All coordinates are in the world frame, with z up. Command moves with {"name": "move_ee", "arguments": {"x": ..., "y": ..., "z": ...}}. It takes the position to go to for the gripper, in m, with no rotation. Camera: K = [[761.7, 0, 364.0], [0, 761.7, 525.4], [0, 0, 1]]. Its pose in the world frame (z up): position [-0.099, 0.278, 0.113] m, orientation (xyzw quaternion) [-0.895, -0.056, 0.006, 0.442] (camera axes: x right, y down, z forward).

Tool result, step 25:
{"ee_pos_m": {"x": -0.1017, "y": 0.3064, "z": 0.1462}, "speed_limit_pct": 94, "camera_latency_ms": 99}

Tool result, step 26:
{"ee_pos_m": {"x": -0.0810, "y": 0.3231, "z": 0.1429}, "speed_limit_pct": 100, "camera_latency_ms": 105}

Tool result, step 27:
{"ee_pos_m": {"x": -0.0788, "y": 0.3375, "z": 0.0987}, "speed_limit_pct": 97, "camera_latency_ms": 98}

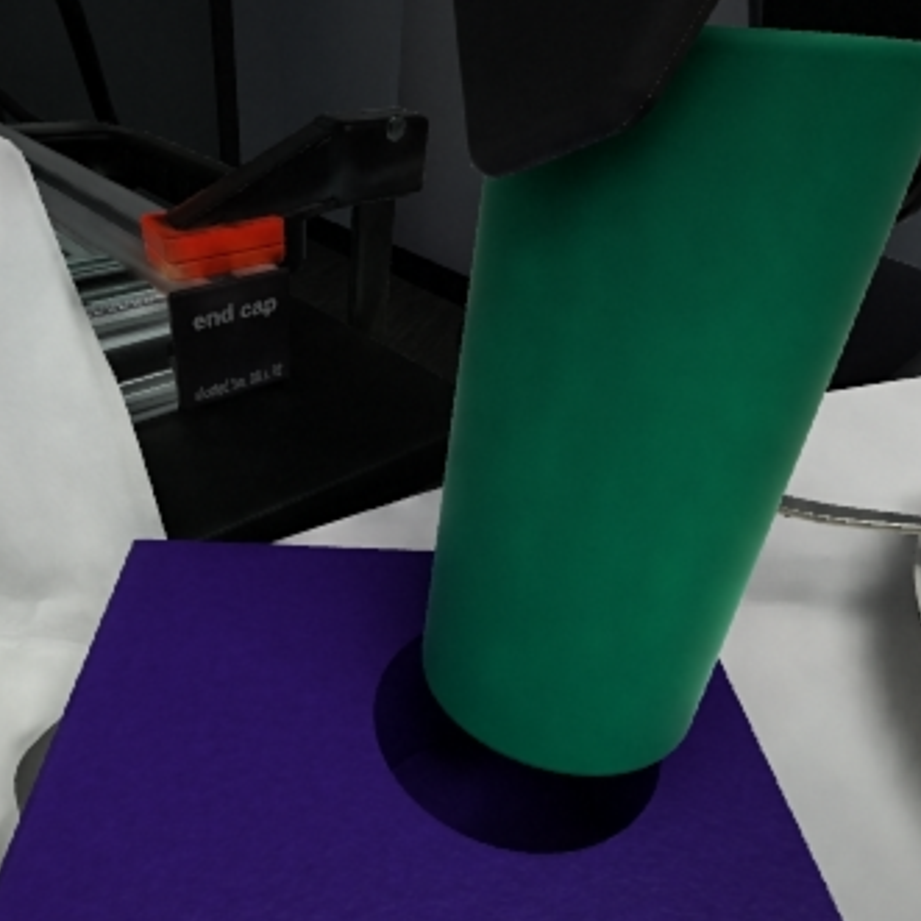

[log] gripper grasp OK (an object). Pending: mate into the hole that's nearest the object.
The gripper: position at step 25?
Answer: {"x": -0.1017, "y": 0.3064, "z": 0.1462}
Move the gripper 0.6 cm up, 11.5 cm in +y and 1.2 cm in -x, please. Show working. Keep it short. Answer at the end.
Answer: Now at {"x": -0.0788, "y": 0.3375, "z": 0.0987}
Move by {"x": -0.0120, "y": 0.1150, "z": 0.0060}
x: -0.0788 - 0.0120 = -0.0908
y: 0.3375 + 0.1150 = 0.4525
z: 0.0987 + 0.0060 = 0.1047
Answer: {"name": "move_ee", "arguments": {"x": -0.0908, "y": 0.4525, "z": 0.1047}}
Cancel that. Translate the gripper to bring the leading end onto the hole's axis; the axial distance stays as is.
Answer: {"name": "move_ee", "arguments": {"x": -0.0830, "y": 0.3319, "z": 0.0987}}
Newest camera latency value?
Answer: 98 ms
